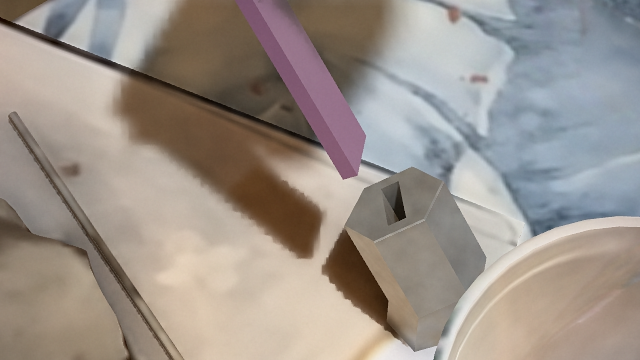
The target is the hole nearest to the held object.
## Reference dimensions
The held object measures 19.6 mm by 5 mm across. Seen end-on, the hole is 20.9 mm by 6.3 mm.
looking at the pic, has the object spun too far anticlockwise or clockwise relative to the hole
clockwise
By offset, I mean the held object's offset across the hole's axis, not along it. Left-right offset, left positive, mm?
3.2 mm
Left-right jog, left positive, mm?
-3.2 mm
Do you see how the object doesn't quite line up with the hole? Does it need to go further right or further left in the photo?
It needs to go further right.
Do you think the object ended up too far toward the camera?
Yes
